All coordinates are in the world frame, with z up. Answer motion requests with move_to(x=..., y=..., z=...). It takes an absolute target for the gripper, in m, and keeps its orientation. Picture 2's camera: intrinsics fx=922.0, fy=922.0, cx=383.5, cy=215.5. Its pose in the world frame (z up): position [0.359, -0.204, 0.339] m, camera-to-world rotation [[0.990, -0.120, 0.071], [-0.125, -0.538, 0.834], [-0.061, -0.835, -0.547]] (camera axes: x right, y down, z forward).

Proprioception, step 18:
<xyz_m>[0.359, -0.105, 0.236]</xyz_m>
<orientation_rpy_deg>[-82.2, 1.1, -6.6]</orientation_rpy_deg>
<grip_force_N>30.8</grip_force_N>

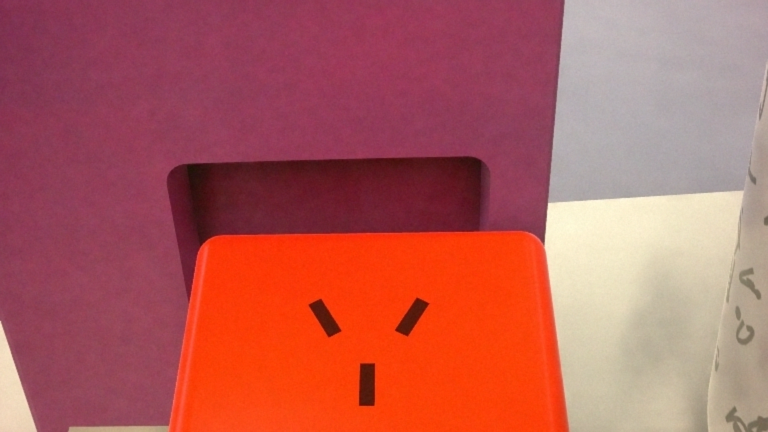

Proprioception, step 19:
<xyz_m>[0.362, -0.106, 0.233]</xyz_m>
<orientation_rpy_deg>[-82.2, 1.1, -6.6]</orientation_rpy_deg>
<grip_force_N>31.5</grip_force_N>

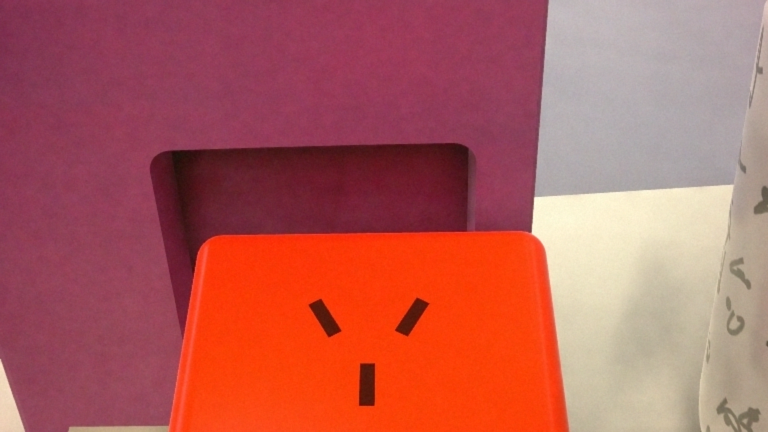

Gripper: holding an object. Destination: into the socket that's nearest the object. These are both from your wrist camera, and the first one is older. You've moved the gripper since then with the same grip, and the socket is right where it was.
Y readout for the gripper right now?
-0.106

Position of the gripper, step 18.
[0.359, -0.105, 0.236]

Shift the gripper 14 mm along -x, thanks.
move_to(x=0.348, y=-0.106, z=0.233)
